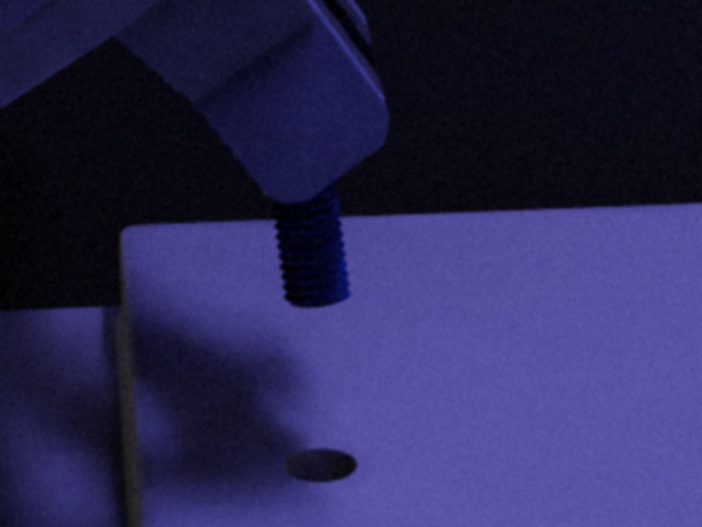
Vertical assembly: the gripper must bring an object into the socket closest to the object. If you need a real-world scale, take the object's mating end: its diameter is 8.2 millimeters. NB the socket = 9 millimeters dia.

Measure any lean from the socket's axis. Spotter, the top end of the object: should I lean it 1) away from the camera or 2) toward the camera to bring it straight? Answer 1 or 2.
2
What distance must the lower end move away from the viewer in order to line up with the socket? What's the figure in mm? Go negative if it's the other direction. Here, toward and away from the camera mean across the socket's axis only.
-0.6
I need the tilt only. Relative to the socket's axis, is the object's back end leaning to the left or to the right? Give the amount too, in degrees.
Left, 6°
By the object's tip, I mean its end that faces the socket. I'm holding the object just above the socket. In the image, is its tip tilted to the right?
Yes
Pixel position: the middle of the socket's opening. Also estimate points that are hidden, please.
(320, 464)
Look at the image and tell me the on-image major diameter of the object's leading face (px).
67 px
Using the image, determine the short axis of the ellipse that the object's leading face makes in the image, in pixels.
21 px
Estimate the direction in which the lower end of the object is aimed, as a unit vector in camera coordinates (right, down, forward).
[0.11, 0.93, 0.34]
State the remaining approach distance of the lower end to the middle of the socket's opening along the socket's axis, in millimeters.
22.6 mm
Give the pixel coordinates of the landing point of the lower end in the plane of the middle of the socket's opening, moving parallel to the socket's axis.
(319, 462)
